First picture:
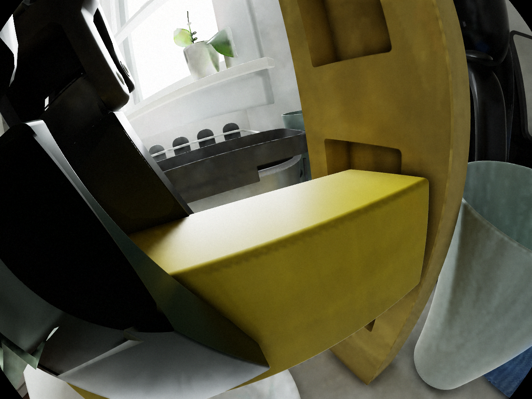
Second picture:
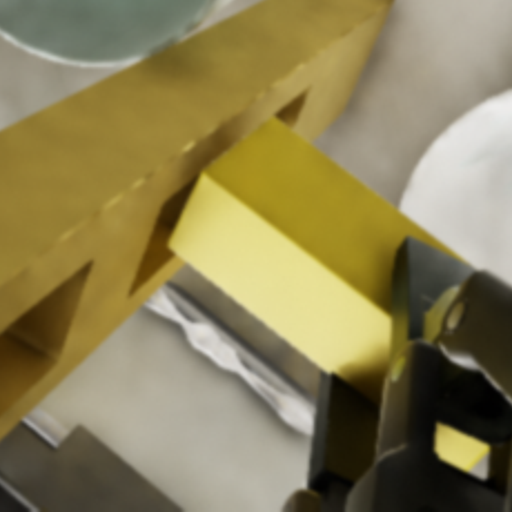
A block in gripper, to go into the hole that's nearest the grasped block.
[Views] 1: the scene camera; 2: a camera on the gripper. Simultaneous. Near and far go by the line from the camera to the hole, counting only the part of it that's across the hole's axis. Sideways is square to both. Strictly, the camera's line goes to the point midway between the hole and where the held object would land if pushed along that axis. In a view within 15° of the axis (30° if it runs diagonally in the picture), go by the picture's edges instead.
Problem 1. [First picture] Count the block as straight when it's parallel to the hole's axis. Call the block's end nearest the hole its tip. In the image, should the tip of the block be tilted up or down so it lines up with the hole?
up
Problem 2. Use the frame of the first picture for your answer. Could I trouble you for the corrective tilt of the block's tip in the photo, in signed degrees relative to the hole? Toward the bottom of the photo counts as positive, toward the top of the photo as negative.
-7°
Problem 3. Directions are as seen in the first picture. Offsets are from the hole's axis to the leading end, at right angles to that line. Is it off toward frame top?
No
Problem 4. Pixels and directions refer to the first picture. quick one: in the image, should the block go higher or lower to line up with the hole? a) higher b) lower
a
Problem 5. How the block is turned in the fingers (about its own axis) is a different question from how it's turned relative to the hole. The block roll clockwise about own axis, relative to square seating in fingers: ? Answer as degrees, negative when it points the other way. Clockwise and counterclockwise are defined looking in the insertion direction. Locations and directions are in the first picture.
-14
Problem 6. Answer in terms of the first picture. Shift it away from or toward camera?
Away
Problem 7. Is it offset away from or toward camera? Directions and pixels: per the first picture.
Toward
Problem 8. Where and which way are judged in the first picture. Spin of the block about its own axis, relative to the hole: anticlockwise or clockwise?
Anticlockwise
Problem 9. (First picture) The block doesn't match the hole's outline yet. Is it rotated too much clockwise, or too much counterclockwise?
It's rotated too much counterclockwise.
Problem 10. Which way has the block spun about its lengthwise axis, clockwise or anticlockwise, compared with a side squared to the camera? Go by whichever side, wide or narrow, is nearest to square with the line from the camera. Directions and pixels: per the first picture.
Clockwise
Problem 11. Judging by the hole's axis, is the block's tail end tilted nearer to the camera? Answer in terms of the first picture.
No
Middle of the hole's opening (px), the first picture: (359, 189)
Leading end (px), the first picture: (386, 222)
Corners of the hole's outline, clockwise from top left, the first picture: (323, 138), (401, 149), (393, 246), (330, 215)
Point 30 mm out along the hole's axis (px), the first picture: (277, 232)
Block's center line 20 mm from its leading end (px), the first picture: (329, 251)
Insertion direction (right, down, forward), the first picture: [0.86, -0.36, 0.37]
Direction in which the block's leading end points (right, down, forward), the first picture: [0.92, -0.27, 0.29]
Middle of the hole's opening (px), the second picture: (179, 222)
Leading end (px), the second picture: (220, 178)
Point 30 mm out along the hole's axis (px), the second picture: (291, 288)
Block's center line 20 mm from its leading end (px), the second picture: (288, 231)
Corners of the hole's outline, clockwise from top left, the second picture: (163, 202), (229, 150), (192, 239), (125, 301)
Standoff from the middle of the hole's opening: 3.5 mm
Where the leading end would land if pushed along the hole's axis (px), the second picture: (207, 170)
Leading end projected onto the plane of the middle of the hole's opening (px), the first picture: (393, 217)
